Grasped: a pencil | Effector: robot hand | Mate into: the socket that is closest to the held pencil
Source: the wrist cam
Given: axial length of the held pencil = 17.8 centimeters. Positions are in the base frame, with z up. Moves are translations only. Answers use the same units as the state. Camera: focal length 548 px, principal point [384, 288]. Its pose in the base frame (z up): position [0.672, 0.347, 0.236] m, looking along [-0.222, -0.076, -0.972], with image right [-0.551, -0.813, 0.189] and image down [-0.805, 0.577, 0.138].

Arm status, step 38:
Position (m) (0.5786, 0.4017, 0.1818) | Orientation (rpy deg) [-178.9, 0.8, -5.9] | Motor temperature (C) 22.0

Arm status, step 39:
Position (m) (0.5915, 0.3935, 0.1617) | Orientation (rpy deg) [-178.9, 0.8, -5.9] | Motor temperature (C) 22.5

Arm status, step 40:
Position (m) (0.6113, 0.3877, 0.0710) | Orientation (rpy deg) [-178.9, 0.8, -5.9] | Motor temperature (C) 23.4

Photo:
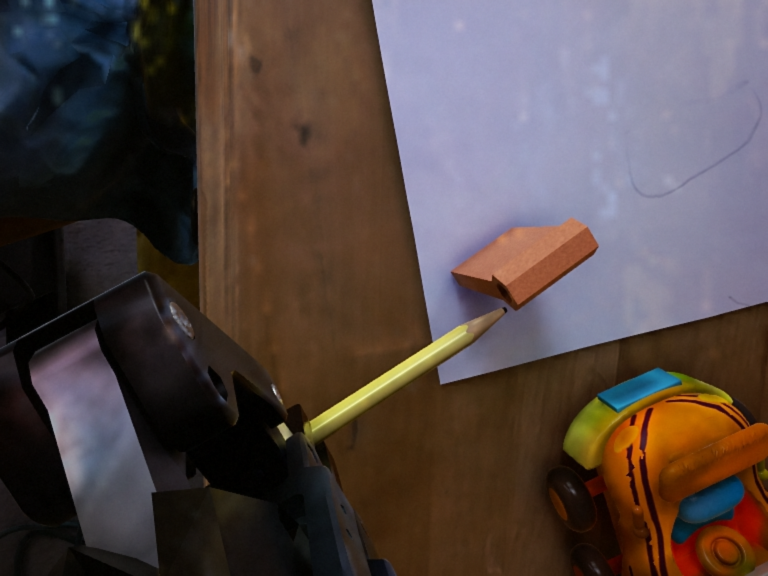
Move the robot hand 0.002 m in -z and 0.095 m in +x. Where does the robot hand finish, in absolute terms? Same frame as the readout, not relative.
(0.7063, 0.3877, 0.0690)

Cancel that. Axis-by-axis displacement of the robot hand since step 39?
(0.0198, -0.0058, -0.0907)
